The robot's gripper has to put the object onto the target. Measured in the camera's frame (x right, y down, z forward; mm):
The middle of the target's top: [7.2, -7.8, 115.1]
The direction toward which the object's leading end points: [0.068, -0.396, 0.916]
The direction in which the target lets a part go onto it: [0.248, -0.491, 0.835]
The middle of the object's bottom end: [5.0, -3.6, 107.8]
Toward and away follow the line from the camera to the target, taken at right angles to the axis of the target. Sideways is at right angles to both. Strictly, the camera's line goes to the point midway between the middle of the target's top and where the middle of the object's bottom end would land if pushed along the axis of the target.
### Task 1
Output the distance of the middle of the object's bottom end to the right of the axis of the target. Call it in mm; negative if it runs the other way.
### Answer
0
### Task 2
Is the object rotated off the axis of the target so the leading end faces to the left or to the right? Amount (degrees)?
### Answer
left, 7 degrees
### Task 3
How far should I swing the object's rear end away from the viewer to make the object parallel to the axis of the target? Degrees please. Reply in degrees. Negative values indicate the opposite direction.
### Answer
10
